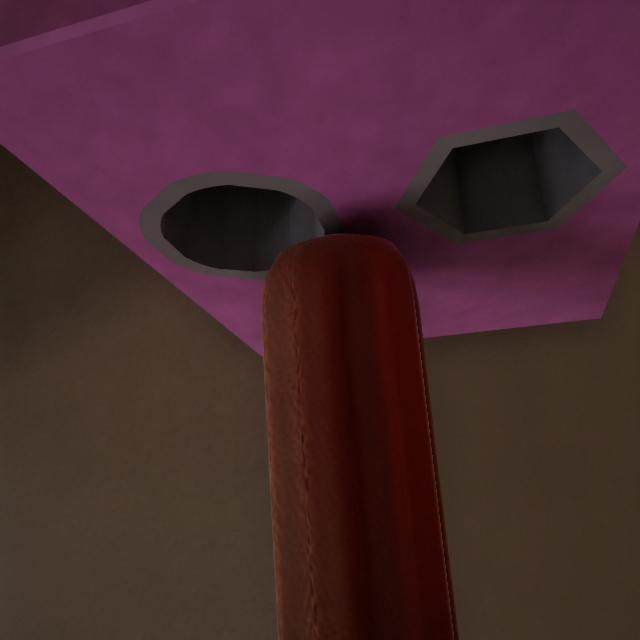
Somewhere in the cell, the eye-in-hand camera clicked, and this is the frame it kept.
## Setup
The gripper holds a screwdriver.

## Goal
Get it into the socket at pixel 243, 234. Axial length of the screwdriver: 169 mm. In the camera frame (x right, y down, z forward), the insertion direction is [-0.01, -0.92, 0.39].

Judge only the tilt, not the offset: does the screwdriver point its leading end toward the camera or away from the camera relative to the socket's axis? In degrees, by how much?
Toward, 9 degrees
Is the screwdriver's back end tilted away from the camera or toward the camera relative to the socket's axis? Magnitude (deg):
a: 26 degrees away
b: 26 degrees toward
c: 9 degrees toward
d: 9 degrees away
d
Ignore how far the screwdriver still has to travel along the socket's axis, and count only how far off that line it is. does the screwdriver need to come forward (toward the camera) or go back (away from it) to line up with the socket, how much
back, 0.9 mm
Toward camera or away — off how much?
0.9 mm toward the camera.
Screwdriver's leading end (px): (334, 242)
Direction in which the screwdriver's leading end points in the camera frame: [-0.08, -0.97, 0.23]
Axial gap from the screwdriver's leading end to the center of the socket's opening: 1.4 mm
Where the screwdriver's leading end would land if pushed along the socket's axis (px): (334, 232)
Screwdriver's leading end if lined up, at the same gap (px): (243, 244)
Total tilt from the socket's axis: 10 degrees
